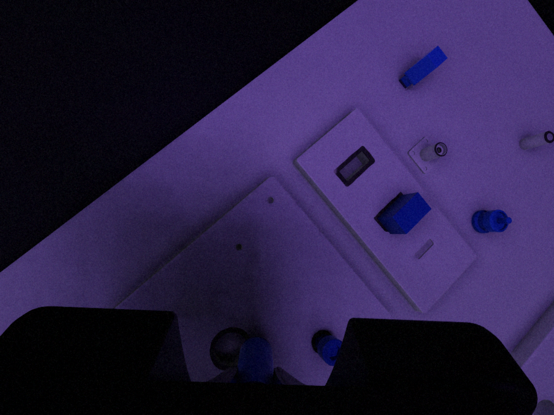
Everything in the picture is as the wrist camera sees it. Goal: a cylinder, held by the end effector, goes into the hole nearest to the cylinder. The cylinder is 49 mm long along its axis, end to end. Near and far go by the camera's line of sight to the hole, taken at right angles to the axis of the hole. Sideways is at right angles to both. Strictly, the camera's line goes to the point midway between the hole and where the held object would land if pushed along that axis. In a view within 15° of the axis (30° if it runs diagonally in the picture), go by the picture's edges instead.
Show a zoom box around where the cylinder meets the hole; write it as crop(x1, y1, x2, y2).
crop(220, 270, 340, 390)
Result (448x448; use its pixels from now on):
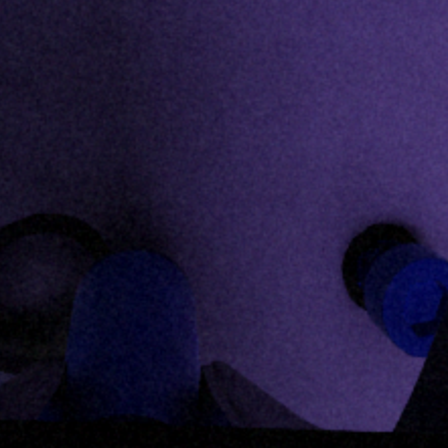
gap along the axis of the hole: 7.9 mm
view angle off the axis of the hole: 17°
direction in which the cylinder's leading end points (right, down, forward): [-0.04, 0.01, 1.00]
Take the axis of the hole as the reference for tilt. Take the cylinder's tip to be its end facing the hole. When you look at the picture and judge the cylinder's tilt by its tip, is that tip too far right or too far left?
The tip is too far right.
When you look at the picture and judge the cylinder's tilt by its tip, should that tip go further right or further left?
The tip should go further left.
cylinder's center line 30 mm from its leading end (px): (130, 407)
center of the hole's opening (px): (41, 296)
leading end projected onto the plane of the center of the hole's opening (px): (125, 287)
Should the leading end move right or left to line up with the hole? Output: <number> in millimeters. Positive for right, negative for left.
-10.9
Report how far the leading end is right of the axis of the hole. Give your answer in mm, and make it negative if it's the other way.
10.9
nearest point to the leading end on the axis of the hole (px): (47, 314)
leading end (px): (134, 305)
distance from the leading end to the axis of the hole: 11.6 mm
